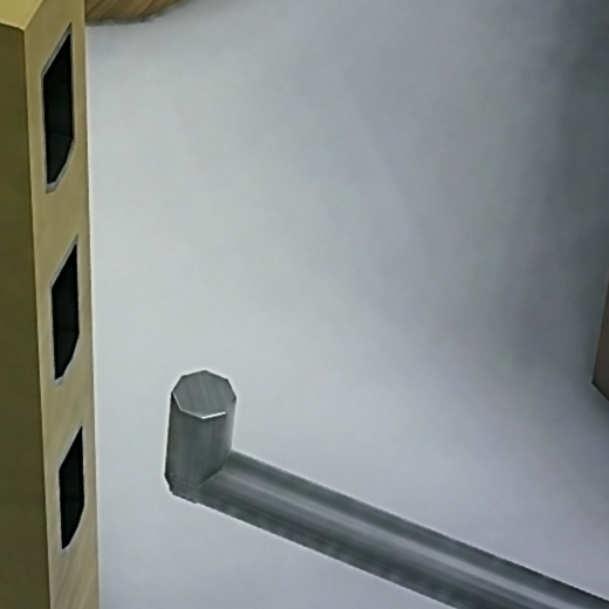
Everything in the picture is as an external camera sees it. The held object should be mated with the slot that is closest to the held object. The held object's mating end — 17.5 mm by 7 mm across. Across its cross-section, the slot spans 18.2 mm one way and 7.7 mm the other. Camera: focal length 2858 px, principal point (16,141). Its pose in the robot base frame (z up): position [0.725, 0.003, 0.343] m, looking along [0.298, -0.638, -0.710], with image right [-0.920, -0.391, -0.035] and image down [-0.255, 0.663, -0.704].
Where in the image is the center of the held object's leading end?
(172,429)

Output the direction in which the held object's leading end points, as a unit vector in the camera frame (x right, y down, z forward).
[-0.89, -0.33, 0.31]

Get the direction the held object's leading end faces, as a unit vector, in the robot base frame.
[1.00, -0.07, 0.04]

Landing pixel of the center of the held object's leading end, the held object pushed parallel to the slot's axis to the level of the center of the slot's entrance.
(48,392)

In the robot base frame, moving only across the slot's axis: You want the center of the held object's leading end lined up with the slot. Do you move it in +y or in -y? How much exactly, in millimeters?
-y, 6 mm

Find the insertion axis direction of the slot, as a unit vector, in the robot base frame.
[1.00, 0.00, 0.00]

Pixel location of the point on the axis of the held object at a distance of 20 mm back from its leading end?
(329,492)

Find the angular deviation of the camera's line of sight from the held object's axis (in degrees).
77 degrees

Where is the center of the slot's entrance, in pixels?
(65,316)

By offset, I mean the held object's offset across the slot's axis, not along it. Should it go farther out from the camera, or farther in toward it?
Farther in toward the camera, 2 mm.

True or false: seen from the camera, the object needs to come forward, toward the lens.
True

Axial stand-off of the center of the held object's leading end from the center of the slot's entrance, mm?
16 mm

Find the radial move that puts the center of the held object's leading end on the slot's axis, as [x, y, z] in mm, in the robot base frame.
[0.0, -5.7, 7.5]

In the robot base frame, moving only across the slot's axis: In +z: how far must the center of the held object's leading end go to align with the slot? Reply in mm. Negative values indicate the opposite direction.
7
